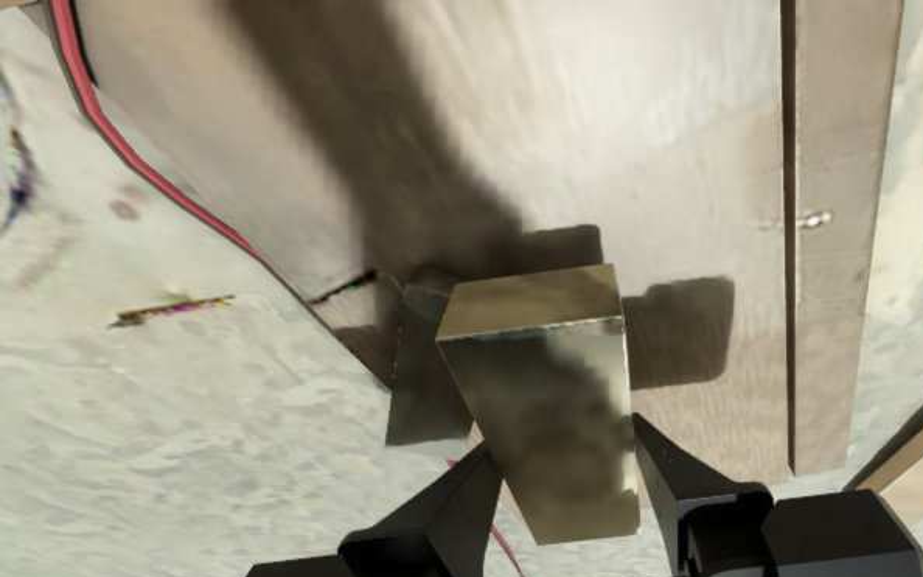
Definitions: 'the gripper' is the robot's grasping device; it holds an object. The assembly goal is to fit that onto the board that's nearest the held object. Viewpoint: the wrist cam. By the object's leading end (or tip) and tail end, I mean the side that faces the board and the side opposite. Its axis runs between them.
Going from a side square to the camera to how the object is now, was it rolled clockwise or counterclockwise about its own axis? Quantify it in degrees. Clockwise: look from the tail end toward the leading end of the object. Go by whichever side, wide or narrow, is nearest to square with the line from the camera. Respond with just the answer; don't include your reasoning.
9 degrees counterclockwise
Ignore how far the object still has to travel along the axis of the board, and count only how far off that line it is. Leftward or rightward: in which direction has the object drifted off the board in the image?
Leftward
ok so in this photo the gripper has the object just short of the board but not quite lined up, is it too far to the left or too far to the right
too far to the left
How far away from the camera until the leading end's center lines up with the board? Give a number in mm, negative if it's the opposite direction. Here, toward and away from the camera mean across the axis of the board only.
-9
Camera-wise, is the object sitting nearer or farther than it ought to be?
farther
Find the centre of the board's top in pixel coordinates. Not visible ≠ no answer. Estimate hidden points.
(582, 357)
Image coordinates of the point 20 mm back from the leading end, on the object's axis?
(567, 439)
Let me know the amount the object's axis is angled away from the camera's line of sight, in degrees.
48
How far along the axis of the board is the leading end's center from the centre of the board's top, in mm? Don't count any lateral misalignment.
28 mm
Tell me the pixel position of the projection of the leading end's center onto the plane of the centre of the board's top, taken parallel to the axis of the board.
(566, 370)
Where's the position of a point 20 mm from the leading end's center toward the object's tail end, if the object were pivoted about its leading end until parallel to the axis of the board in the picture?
(567, 438)
